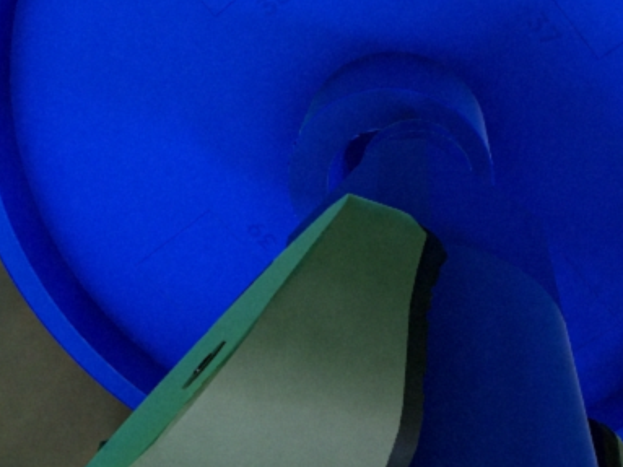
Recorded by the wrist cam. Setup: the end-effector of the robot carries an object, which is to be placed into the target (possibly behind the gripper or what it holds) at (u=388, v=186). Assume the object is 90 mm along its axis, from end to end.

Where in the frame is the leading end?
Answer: [415, 152]

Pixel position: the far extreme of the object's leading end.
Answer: [412, 187]

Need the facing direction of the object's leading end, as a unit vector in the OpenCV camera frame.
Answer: [0.03, -0.51, 0.86]

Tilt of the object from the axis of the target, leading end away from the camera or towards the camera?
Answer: towards

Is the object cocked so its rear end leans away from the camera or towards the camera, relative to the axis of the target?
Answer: away

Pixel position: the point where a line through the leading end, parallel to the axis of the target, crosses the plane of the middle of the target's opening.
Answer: [415, 142]

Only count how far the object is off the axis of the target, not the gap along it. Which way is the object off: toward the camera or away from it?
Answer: Toward the camera, 11 mm.

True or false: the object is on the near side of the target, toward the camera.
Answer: True

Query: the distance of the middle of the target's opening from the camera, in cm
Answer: 16.2 cm

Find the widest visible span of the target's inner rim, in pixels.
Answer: 122 px

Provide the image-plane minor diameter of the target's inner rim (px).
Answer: 110 px

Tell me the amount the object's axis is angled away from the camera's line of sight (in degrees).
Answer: 35 degrees

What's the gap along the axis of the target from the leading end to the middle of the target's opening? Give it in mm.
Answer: 5 mm

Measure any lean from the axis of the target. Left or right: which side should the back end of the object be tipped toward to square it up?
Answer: Left

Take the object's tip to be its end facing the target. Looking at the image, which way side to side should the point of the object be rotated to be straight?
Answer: Right

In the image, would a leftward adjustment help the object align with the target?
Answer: Yes
